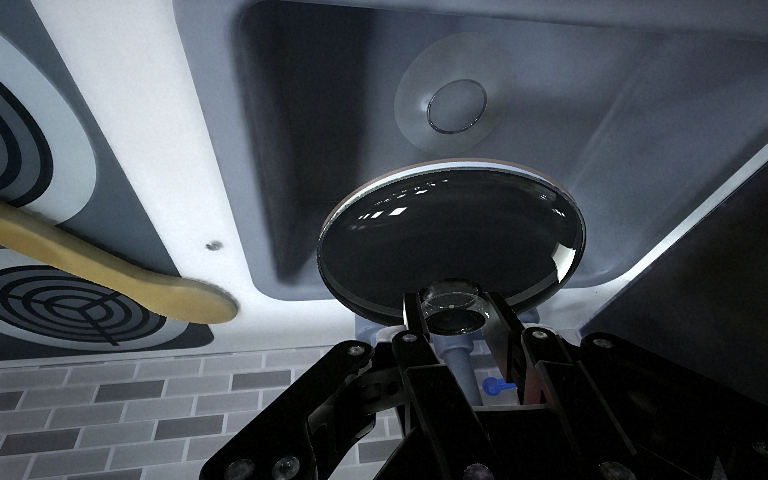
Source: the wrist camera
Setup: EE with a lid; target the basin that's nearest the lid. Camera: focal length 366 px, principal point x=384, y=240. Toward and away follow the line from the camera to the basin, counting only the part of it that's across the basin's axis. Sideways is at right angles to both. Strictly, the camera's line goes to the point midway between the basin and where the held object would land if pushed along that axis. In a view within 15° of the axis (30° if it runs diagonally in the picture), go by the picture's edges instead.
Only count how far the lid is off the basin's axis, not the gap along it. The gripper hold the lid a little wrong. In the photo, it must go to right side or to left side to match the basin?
Right side
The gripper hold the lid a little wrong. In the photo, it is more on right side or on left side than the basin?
Left side
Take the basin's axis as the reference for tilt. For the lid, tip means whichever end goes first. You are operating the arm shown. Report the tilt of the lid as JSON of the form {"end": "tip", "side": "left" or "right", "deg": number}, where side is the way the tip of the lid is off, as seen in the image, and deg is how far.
{"end": "tip", "side": "right", "deg": 7}
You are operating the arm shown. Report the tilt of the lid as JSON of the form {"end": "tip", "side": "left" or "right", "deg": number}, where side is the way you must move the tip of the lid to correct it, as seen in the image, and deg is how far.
{"end": "tip", "side": "left", "deg": 7}
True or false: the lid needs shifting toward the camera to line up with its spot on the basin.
True
